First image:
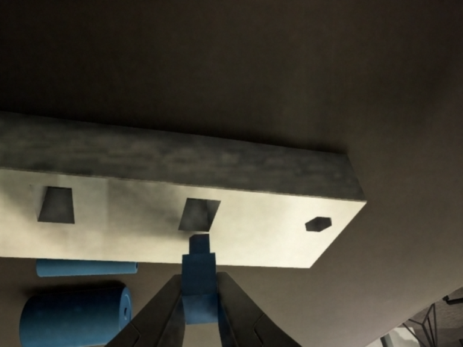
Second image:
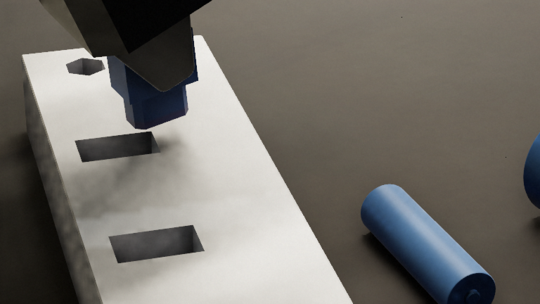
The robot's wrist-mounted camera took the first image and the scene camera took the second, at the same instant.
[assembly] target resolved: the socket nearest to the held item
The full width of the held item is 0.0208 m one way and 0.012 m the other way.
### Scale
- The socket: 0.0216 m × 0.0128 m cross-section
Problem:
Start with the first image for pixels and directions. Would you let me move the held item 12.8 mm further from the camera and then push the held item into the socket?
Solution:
No. That move goes the wrong way. Swing the held item's rear end 6.0° further from the camera, pivoting on its leading end. Roll it 14.7° clockwise, as seen from its rear end. Move the held item 12.8 mm nearer to the camera. Then guide it straight in.
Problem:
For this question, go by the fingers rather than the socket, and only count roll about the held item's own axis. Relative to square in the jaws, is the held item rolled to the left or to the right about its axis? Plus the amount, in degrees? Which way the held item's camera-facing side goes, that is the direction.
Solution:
Left, 0.9°
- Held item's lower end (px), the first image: [200, 246]
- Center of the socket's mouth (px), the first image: [198, 216]
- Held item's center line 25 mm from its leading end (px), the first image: [200, 305]
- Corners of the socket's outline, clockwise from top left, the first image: [187, 197], [221, 200], [208, 232], [177, 230]
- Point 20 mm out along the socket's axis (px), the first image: [200, 262]
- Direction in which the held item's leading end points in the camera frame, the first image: [-0.07, -0.68, 0.73]
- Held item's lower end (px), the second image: [159, 116]
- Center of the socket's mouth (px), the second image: [117, 146]
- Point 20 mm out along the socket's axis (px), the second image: [114, 80]
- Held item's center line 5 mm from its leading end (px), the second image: [157, 100]
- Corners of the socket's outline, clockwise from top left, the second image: [74, 140], [151, 131], [160, 152], [82, 162]
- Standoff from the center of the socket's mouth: 6.2 mm
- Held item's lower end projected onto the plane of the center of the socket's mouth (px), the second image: [159, 136]
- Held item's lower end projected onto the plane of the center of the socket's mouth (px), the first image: [199, 233]
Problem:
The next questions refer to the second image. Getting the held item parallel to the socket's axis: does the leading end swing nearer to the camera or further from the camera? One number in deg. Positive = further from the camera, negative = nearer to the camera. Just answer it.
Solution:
-3.9
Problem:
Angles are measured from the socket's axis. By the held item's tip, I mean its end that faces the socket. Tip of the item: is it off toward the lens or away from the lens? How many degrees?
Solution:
Away from the lens, 3.9°
